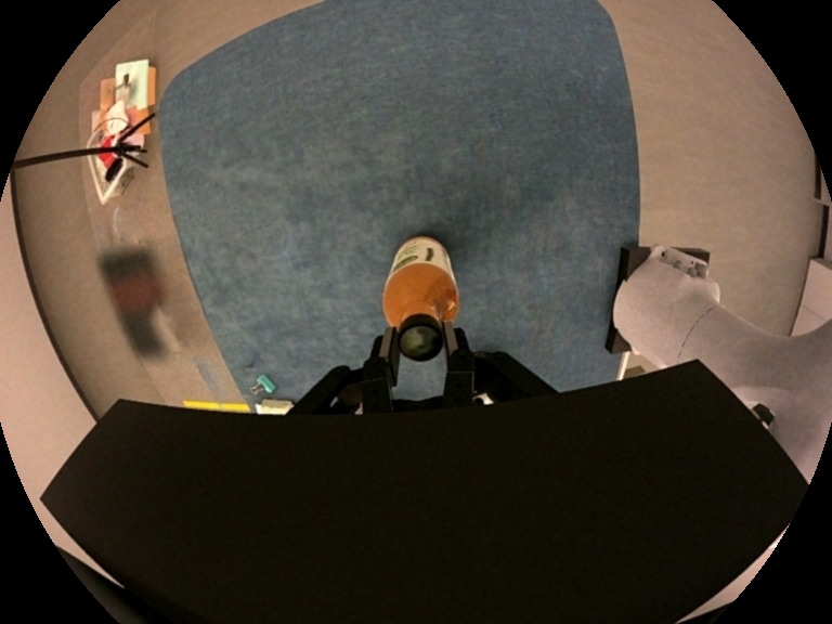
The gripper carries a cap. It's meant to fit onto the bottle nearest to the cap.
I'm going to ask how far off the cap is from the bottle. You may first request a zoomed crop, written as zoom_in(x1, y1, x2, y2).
zoom_in(370, 290, 480, 400)
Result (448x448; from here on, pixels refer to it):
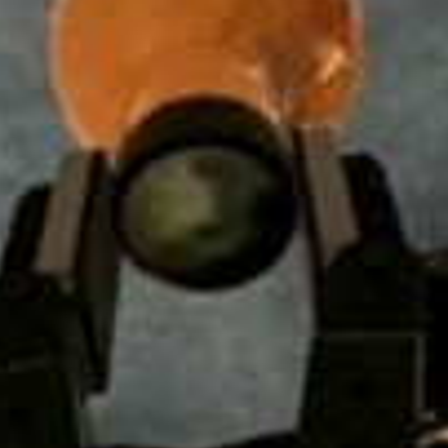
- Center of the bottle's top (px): [202, 158]
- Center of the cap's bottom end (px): [203, 173]
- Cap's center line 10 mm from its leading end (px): [202, 204]
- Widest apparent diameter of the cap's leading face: 180 px
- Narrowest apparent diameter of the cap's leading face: 157 px
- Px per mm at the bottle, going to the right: 5.8
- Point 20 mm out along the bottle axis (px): [199, 218]
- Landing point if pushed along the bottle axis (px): [204, 150]
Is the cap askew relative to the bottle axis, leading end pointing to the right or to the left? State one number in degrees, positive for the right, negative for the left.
0
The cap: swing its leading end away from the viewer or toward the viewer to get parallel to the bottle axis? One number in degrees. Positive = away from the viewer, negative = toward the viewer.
1
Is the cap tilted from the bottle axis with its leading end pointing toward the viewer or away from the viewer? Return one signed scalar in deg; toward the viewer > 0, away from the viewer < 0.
1
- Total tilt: 1°
